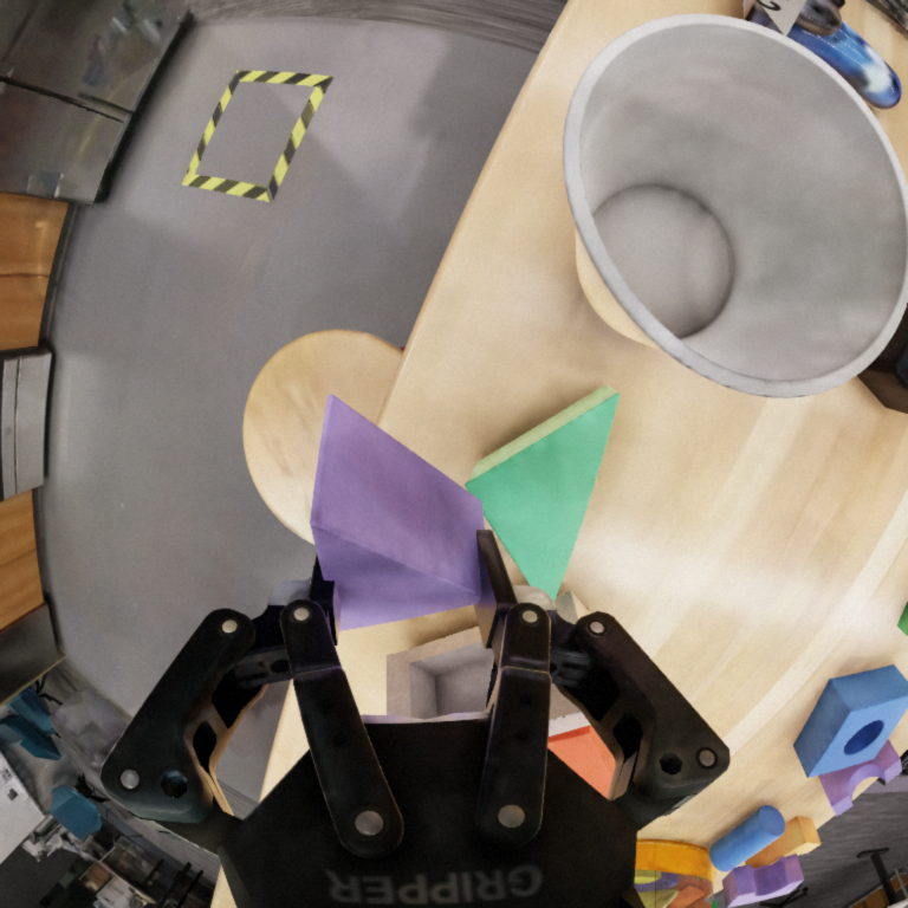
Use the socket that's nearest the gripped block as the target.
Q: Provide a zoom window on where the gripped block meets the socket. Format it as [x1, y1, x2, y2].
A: [220, 330, 720, 830]
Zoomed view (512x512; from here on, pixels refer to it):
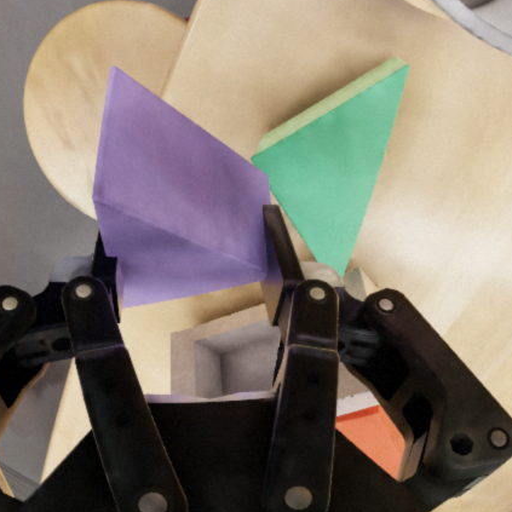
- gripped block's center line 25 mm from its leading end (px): (142,229)

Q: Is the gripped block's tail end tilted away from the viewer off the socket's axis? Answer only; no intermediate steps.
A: no

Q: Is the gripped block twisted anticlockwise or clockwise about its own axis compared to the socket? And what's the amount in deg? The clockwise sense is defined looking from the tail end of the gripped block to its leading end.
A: 9° clockwise

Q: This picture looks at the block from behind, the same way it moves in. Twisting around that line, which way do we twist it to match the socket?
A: Counterclockwise.
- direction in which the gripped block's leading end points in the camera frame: [0.57, 0.44, 0.69]

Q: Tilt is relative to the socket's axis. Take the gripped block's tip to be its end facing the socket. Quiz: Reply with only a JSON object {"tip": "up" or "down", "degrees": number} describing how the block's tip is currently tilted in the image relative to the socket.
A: {"tip": "up", "degrees": 11}
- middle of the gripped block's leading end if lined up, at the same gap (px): (155,303)
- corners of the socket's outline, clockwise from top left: (193,341), (321,299), (336,374), (196,408)
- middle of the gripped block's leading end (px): (189,248)
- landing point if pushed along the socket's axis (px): (282,314)
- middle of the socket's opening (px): (257,357)
